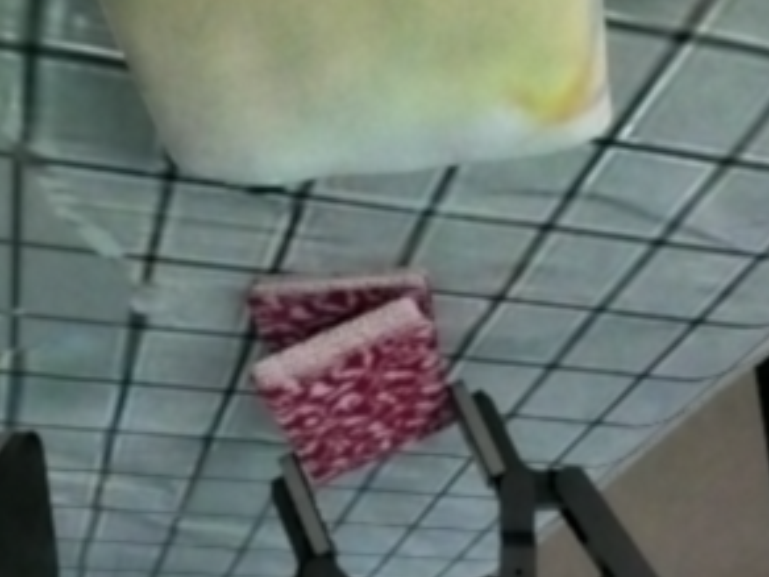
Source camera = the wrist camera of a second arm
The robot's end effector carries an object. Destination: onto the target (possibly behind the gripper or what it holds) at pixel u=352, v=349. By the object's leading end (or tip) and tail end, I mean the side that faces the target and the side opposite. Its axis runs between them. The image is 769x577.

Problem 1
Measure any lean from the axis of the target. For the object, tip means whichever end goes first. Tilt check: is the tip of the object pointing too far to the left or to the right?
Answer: left
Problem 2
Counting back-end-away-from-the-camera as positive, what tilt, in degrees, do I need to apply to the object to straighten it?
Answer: 4 degrees
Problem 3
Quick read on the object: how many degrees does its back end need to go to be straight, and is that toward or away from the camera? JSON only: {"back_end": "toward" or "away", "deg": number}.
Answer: {"back_end": "away", "deg": 4}
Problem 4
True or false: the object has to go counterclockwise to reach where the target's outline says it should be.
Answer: False.
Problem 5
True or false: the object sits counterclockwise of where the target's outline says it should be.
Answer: True.
